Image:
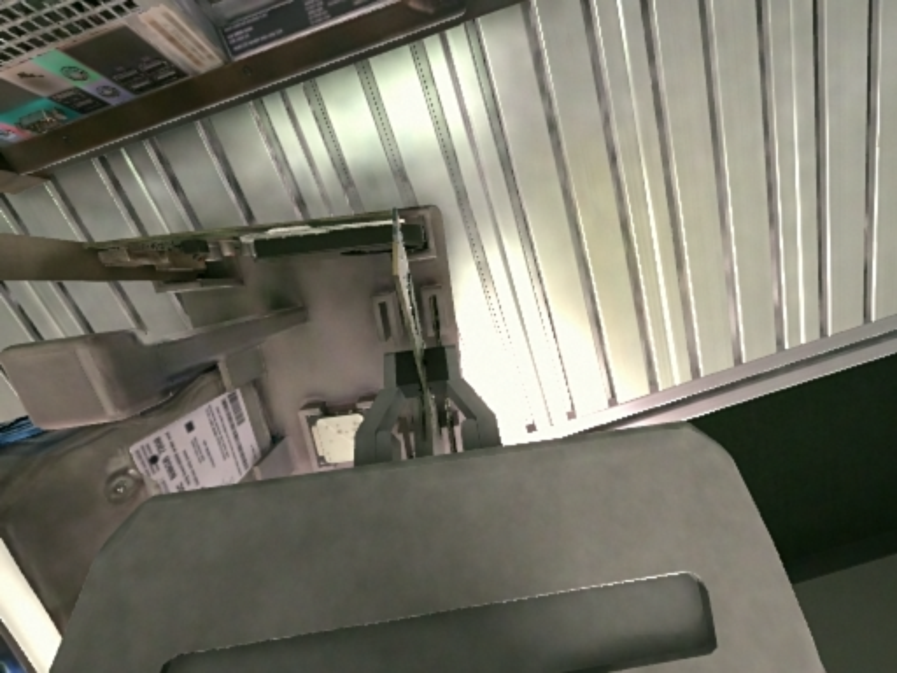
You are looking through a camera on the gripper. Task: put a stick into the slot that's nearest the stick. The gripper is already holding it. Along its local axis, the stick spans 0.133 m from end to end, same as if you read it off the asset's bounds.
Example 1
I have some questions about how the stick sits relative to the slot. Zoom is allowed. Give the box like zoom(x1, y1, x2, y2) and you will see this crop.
zoom(240, 270, 480, 510)
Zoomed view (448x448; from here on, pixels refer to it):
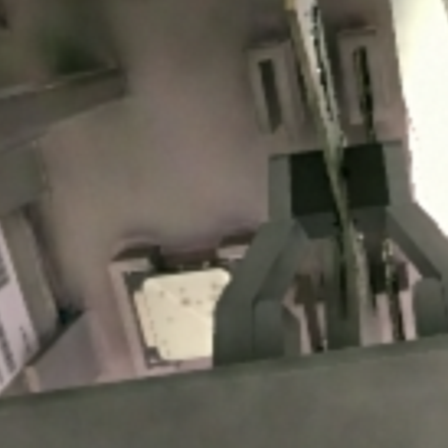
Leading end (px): [361, 262]
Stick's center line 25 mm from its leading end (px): [355, 234]
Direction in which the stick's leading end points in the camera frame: [0.04, 0.57, 0.82]
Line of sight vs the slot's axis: 27 deg
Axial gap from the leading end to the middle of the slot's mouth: 5.2 mm
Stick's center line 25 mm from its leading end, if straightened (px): [351, 225]
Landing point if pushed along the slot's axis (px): [363, 268]
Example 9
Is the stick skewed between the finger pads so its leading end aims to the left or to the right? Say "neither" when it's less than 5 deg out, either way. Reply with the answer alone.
neither
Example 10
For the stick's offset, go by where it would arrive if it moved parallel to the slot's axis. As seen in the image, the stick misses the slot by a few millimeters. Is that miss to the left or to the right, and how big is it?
To the right, 8.8 mm
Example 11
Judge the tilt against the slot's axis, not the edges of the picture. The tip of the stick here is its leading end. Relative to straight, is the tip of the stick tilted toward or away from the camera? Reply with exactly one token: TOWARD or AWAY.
AWAY
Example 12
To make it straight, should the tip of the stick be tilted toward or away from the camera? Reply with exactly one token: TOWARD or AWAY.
TOWARD
